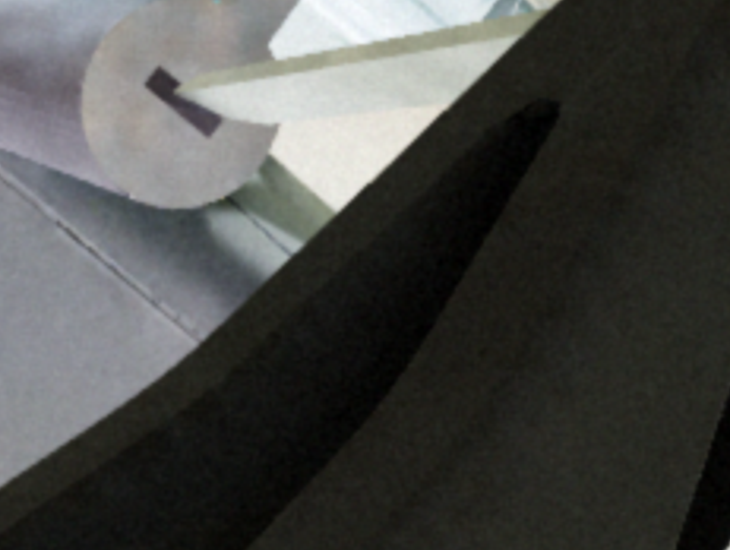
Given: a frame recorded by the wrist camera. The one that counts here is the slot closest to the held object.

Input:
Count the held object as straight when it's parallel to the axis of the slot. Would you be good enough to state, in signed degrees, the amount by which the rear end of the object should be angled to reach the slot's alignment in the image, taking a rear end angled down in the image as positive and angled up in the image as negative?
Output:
+7°
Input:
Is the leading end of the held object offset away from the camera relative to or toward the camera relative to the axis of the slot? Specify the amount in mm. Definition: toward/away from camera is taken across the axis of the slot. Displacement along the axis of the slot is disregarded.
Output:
Away, 0.4 mm
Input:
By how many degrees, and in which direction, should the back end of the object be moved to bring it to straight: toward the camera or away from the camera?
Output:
4°, away from the camera
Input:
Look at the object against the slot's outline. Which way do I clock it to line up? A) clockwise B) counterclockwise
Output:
A
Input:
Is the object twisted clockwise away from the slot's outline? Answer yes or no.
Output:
No
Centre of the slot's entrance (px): [184, 102]
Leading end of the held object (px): [202, 104]
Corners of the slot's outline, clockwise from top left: [158, 65], [223, 119], [208, 139], [143, 85]
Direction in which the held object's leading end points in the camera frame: [-0.40, 0.05, 0.91]
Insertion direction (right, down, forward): [-0.43, -0.09, 0.90]
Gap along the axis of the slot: 3.2 mm
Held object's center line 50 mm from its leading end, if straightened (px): [479, 174]
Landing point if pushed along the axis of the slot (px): [189, 100]
